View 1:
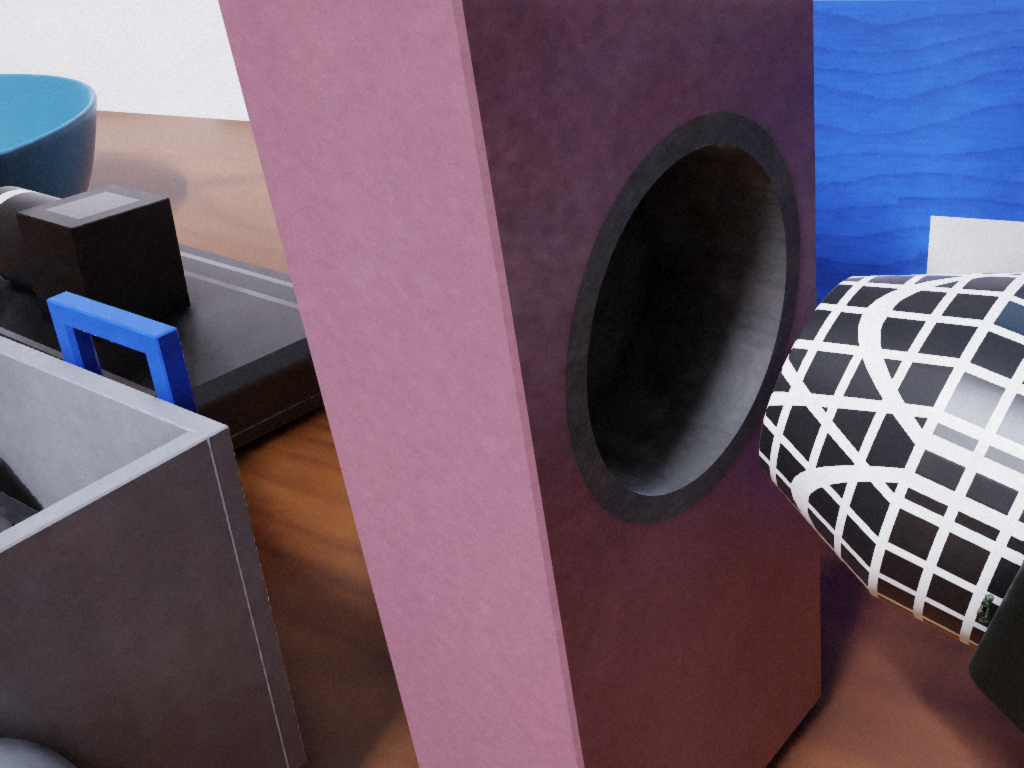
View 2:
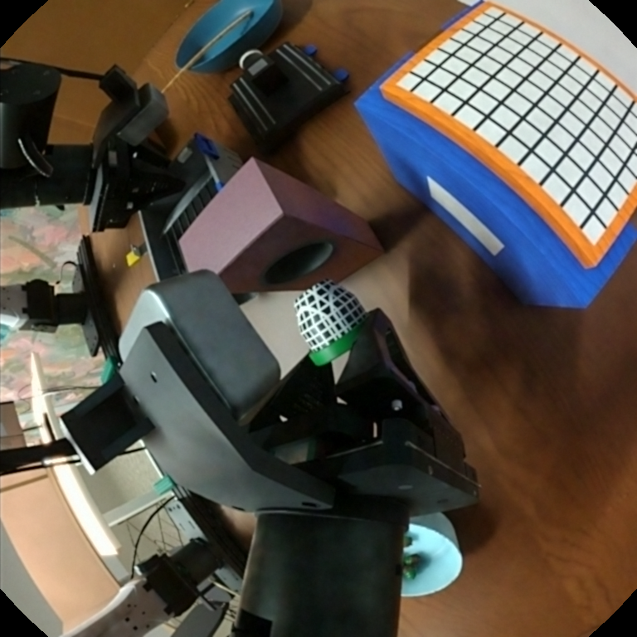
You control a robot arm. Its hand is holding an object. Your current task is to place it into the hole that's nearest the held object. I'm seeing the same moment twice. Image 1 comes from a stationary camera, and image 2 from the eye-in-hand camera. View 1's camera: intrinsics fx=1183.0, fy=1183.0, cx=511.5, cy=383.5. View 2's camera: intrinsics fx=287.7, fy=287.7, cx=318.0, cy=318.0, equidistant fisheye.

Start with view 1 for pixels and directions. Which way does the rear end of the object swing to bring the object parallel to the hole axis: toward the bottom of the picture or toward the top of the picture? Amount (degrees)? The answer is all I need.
9 deg up
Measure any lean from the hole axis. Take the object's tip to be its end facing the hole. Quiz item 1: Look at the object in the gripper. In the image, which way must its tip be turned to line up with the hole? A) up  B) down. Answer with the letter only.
B
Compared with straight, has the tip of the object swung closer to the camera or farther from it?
closer
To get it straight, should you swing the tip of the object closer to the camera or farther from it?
farther
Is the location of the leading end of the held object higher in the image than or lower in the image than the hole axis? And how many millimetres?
2 mm lower
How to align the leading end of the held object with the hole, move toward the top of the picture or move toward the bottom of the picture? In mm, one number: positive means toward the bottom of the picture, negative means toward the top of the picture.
-2
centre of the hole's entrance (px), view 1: (696, 325)
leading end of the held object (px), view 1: (811, 375)
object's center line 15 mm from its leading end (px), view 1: (935, 430)
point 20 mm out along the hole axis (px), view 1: (845, 361)
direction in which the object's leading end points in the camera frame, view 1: [-0.79, -0.40, 0.46]
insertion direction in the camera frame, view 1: [-0.75, -0.24, 0.61]
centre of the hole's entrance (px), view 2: (298, 264)
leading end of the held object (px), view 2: (311, 290)
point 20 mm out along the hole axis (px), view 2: (313, 293)
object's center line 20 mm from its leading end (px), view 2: (330, 318)
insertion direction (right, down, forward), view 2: [-0.45, -0.88, 0.15]
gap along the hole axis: 17 mm
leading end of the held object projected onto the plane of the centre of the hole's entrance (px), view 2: (298, 266)
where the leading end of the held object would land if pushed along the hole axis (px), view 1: (690, 344)
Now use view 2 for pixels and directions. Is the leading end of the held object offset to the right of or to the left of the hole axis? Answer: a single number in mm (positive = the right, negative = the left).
0
